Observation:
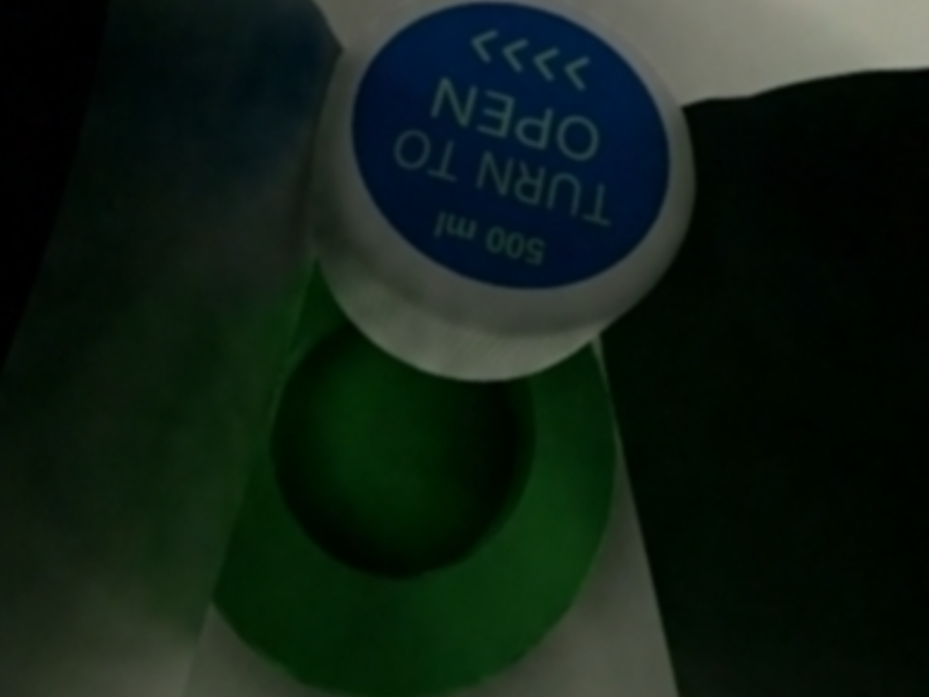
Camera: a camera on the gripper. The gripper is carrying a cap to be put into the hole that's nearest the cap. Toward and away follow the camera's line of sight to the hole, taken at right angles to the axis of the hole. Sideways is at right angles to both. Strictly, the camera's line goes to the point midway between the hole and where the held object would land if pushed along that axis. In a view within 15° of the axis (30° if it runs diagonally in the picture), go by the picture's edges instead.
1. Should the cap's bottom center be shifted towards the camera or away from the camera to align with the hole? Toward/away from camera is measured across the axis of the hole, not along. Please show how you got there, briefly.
Bottom at (474, 212), hole at (406, 419)
Gap along the axis ≈ 31.6 mm
Pushed straight in, it lands at (426, 314)
Its miss has a component of 100.0 px away from the camera
Scale that way ≈ 8.1 px/mm
Offset = 100.0 / 8.1 = 12.3 mm
Answer: Towards
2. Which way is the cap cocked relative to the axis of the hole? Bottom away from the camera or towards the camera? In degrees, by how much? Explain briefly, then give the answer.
If it were straight, the cap would be seen about 27° from end-on
It's seen about 25° from end-on
Its top leans 27 - 25 = 2° towards the camera, so its bottom points away from the camera
Answer: Away, 2°
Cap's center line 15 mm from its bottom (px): (510, 138)
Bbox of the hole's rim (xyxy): [270, 290, 535, 577]
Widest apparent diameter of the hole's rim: 288 px
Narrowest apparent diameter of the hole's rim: 265 px
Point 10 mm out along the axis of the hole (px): (418, 402)
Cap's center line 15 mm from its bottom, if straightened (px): (513, 131)
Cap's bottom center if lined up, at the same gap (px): (453, 349)
